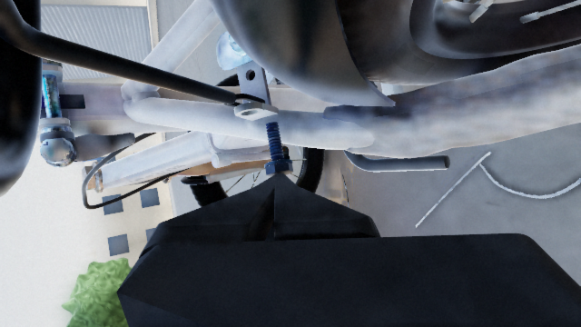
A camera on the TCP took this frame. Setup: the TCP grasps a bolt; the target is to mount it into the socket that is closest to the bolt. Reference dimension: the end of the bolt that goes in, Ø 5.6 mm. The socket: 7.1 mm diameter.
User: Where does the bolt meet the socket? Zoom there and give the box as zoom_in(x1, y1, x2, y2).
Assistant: zoom_in(230, 90, 330, 190)
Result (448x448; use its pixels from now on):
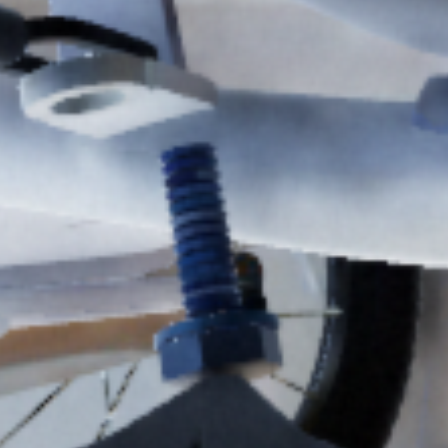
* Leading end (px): [187, 154]
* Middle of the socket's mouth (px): [88, 102]
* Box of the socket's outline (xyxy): [50, 91, 125, 113]
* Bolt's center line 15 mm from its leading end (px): [212, 306]
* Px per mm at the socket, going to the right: 10.6
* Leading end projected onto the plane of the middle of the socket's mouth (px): [176, 92]
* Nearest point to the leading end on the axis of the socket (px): [99, 165]
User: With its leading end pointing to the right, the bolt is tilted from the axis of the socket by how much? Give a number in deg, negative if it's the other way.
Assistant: 1
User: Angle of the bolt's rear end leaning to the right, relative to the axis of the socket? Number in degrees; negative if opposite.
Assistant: -1
